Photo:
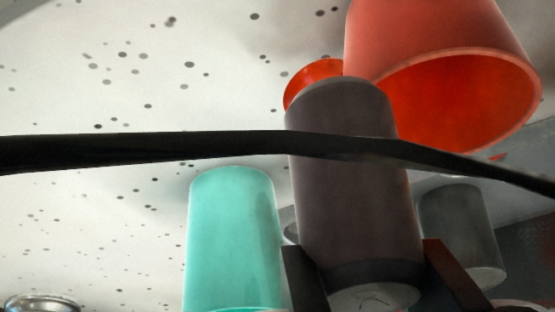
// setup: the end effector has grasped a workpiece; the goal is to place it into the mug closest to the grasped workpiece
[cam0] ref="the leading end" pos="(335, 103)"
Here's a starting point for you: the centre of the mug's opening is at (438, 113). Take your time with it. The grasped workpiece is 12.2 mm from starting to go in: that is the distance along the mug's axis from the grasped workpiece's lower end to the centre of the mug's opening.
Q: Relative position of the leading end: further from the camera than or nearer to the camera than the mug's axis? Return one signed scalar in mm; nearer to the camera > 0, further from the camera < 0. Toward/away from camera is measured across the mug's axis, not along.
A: 33

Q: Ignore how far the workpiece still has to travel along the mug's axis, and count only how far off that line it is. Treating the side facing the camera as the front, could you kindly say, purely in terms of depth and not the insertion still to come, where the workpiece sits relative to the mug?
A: In front of it
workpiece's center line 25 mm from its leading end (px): (349, 187)
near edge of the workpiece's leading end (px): (326, 75)
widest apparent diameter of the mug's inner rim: 190 px
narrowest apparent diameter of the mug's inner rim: 100 px
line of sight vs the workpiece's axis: 54.6°
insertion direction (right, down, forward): [-0.05, -0.86, 0.51]
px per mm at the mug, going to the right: 3.5
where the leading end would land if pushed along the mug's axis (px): (329, 66)
